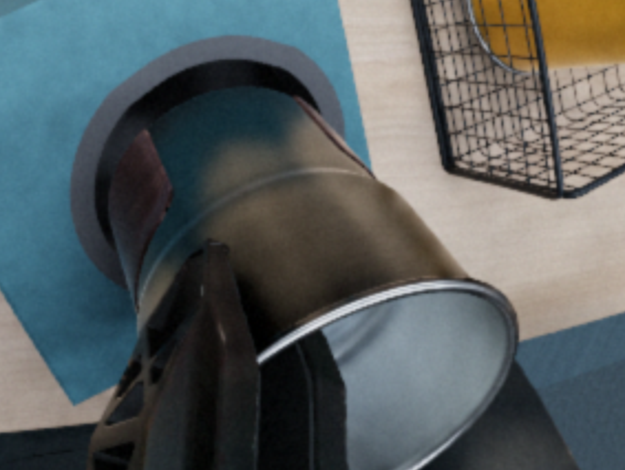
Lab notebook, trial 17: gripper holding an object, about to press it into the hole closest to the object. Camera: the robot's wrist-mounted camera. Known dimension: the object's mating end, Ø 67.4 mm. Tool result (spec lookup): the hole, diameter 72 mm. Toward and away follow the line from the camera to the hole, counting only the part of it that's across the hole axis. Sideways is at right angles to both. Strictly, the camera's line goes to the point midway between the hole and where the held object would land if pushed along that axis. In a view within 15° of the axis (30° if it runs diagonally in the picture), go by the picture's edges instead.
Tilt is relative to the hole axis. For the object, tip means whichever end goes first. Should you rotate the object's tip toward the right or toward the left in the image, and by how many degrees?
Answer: Toward the left, 9°

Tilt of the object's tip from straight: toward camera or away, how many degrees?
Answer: Toward, 4°
